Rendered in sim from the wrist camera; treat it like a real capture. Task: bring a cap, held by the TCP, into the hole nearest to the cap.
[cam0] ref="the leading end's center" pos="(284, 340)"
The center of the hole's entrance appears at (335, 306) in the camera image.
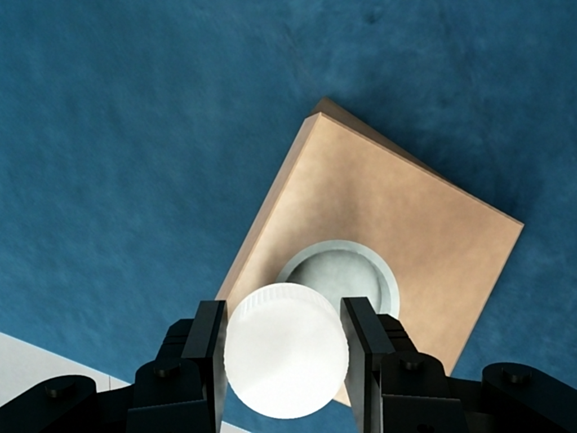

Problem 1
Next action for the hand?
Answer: Tilt the cap's rear end 8 deg right, pivoting on its leading end. Shift the cap 21.1 mm right and 2.7 mm up in the image. Then guide it straight in.

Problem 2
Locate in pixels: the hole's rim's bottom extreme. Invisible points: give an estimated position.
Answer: (335, 363)

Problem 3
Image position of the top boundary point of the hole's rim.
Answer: (336, 248)

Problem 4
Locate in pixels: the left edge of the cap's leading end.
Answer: (225, 341)

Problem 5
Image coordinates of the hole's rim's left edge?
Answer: (278, 309)

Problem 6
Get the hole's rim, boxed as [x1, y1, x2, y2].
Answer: [278, 249, 391, 363]

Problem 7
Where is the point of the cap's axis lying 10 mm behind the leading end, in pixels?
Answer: (286, 353)

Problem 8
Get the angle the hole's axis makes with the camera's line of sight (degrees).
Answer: 20

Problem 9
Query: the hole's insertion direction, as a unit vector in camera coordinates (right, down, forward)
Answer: [-0.18, -0.07, 0.98]

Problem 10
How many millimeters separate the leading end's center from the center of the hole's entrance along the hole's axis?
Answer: 24.9 mm

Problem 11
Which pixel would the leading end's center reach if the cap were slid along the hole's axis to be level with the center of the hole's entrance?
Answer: (270, 318)
